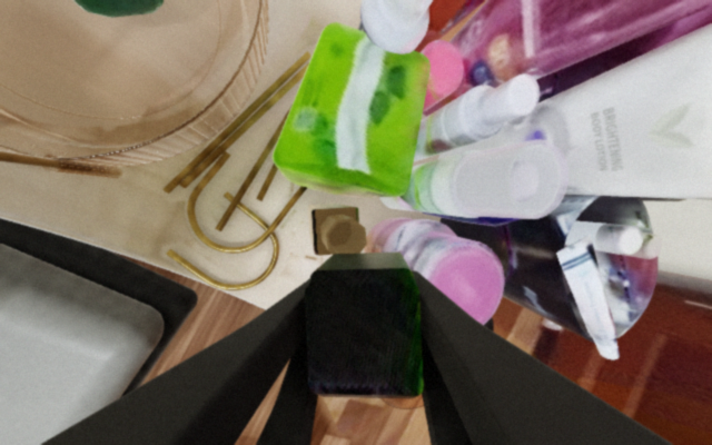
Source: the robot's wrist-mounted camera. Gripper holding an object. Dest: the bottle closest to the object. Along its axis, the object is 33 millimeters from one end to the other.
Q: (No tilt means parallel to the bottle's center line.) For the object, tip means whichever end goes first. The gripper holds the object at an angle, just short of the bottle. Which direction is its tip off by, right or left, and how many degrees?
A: Right, 19.9 degrees
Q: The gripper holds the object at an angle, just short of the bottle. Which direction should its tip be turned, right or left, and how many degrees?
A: Left, 19.9 degrees
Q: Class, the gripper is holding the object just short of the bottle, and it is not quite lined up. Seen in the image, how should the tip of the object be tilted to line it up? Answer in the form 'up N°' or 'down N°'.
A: up 6.2°
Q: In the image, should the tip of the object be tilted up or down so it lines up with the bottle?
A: up
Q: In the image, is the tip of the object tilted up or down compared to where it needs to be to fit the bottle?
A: down
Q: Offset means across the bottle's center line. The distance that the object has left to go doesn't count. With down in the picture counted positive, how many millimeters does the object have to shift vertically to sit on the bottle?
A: -14.1 mm
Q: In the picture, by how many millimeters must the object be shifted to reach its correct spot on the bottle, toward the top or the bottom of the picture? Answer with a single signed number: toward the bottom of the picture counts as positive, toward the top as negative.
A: -14.1 mm
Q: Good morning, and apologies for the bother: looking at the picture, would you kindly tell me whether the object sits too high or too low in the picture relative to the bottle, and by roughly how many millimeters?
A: Too low, by 14.1 mm
